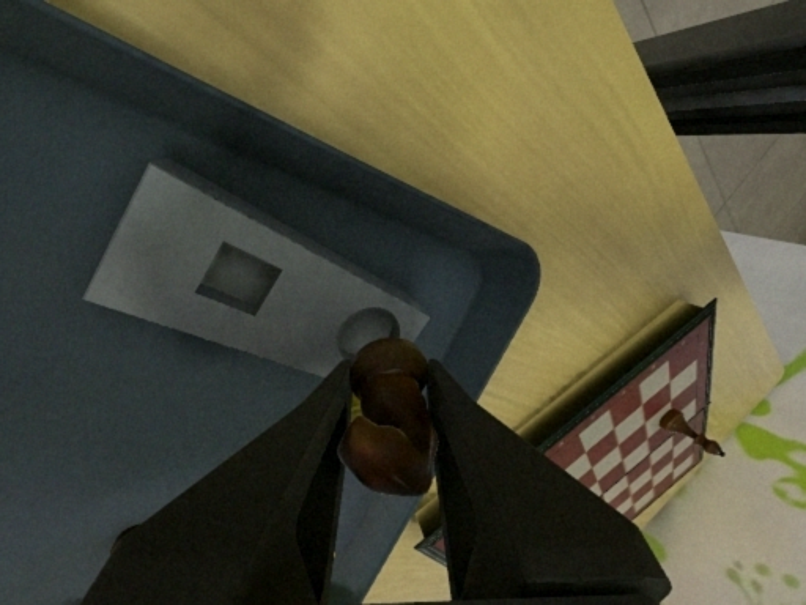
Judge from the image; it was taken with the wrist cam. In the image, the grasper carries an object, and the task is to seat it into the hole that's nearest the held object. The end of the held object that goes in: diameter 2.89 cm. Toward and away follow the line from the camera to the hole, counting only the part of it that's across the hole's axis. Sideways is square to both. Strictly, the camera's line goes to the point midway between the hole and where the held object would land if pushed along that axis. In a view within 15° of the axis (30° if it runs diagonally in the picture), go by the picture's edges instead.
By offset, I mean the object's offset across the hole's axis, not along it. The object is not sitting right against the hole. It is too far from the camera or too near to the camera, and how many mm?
Too near to the camera, by 8.1 mm.
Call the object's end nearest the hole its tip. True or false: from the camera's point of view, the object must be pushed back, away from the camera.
True
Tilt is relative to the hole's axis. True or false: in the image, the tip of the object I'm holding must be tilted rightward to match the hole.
False
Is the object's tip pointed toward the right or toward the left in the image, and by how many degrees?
Toward the right, 13°
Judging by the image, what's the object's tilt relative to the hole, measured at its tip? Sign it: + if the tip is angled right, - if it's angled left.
13°
